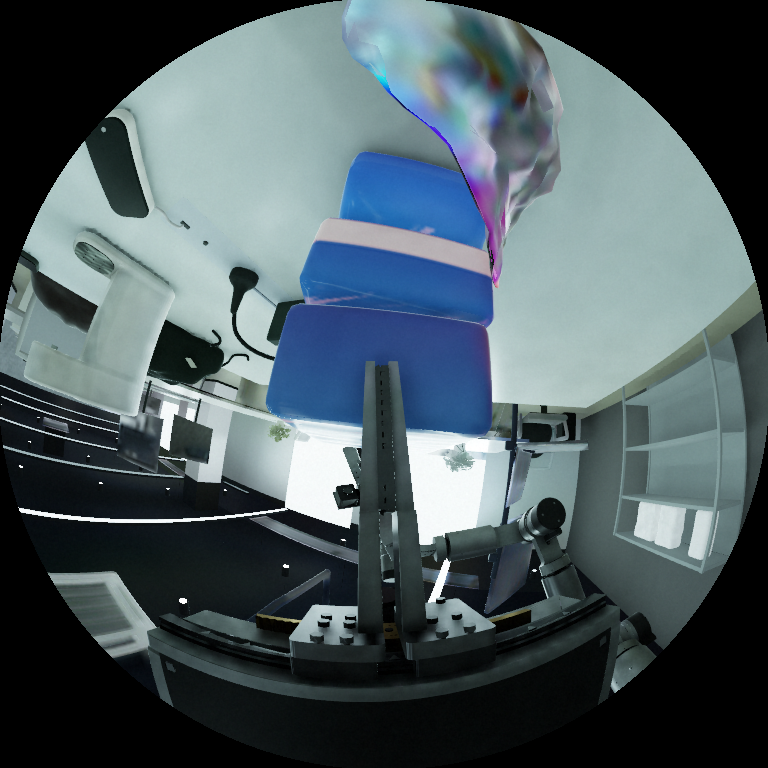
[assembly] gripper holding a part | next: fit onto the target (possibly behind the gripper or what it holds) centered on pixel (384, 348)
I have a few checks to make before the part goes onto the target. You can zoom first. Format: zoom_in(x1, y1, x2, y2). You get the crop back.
zoom_in(250, 130, 600, 480)
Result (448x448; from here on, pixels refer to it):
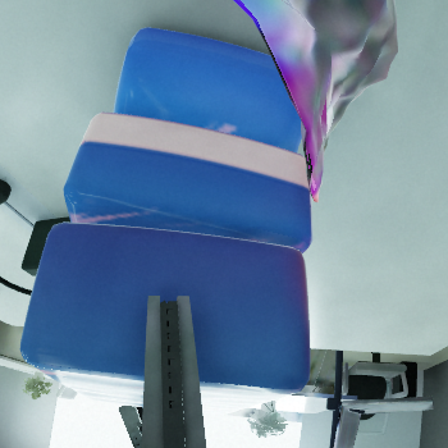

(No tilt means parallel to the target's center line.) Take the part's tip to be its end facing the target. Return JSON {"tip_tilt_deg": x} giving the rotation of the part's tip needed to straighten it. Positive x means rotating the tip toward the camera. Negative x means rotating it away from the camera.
{"tip_tilt_deg": 3.9}

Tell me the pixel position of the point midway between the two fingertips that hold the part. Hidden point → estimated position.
[167, 309]

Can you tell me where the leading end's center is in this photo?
[170, 297]

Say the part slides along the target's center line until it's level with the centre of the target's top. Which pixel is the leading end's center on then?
[173, 279]

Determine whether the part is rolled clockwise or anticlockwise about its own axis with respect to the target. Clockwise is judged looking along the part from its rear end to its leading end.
anticlockwise

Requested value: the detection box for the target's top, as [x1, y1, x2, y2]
[71, 204, 304, 321]

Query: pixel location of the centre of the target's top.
[172, 280]
